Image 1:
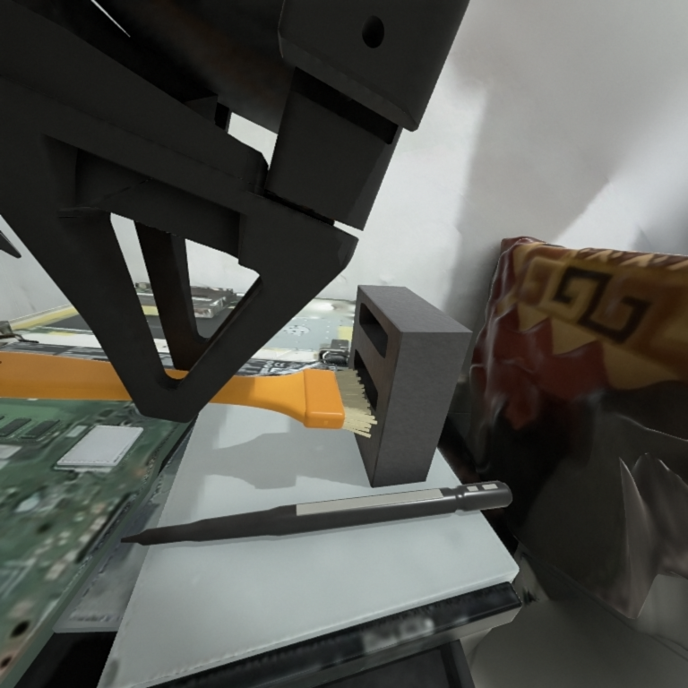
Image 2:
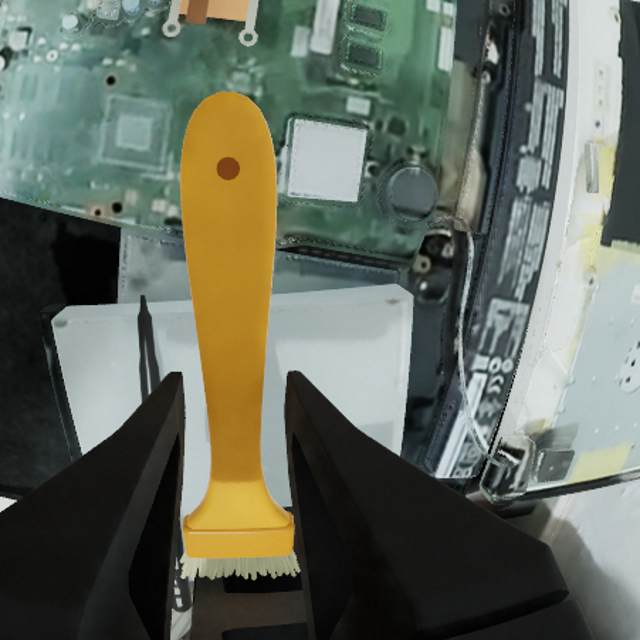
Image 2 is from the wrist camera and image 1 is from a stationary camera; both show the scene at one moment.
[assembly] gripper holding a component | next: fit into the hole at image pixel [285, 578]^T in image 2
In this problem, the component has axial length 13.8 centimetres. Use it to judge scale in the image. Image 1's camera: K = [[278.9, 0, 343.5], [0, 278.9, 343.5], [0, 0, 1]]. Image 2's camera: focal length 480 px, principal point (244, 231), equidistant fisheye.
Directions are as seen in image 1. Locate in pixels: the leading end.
(364, 399)
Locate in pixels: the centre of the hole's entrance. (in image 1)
(364, 376)
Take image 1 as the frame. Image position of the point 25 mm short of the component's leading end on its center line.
(305, 394)
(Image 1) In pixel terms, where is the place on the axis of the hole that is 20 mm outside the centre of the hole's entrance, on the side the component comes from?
(321, 378)
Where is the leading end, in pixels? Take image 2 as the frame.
(240, 571)
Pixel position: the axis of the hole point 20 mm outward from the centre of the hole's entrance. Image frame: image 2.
(285, 537)
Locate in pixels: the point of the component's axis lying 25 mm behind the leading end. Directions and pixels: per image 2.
(238, 522)
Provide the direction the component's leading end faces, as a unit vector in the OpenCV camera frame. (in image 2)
[0.01, 0.97, 0.24]
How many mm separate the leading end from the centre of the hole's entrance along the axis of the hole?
4 mm
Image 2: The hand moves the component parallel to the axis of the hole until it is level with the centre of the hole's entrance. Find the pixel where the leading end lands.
(240, 577)
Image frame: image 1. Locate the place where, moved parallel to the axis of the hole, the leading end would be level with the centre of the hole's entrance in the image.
(372, 398)
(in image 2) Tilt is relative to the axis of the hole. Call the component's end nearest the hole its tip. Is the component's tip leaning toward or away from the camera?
It's leaning away from the camera.
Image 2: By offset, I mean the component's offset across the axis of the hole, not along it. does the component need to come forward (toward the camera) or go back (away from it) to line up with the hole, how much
forward, 1 mm
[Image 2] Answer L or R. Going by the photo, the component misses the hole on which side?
L
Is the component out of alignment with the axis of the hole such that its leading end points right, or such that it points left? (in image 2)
Left
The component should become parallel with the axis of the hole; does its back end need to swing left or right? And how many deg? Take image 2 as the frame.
2° left
